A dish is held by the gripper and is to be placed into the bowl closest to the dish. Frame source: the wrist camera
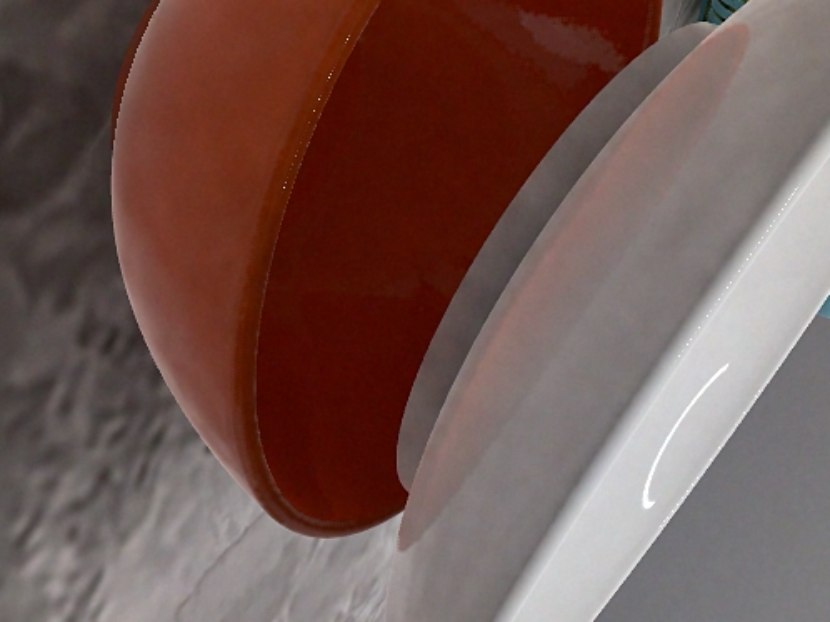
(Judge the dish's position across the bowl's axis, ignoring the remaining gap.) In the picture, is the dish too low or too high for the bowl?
It's too low in the picture.

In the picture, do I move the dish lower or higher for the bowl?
Move it higher in the picture.

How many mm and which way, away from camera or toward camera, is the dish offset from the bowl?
7.8 mm away from the camera.

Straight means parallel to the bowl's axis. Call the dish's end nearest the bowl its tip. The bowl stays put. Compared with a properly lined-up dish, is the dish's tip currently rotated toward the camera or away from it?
The tip is rotated 2° toward the camera.

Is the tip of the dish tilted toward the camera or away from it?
toward

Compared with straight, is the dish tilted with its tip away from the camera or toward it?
It's tilted with its tip toward the camera.

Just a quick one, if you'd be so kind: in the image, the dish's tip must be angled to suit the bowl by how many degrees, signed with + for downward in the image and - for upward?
+8°

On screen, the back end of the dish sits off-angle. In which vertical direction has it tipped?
Down

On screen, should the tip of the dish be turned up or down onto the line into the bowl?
down
